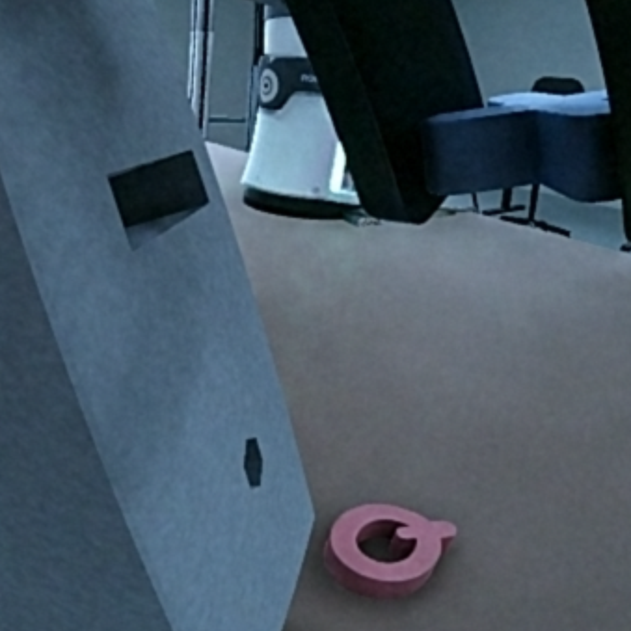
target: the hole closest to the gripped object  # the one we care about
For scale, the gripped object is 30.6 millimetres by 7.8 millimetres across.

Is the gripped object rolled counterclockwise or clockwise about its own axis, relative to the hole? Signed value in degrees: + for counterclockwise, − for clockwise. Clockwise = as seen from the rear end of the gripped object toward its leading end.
4
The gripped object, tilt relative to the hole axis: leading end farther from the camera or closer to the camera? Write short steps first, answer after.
If it were straight, the gripped object would be seen about 94° from end-on
It's seen about 101° from end-on
Its rear end leans 101 - 94 = 7° farther from the camera, so its leading end points closer to the camera
So: closer
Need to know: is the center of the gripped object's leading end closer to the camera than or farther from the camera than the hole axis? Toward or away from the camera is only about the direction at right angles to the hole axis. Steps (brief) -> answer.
Leading end at x=424, y=156, hole at x=167, y=191
Gap along the axis ≈ 34.2 mm
Pushed straight in, it lands at x=152, y=242
Its miss has a component of 28.5 px closer to the camera
Scale that way ≈ 3.01 px/mm
Offset = 28.5 / 3.01 = 9.5 mm
So: closer
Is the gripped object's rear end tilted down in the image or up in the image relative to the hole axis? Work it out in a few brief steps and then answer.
Leading end at x=424, y=156
20 mm back along its center line: x=579, y=131
If it were straight, that would be at x=579, y=95
The difference has a component of 35.3 px down in the image
At about 9.03 px/mm, that's 35.3 / 9.03 = 3.9 mm
Its rear end leans asin(3.9 / 20) = 11° that way, so its leading end points up in the image
So: down
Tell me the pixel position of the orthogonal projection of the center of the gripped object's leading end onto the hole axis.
x=403, y=109
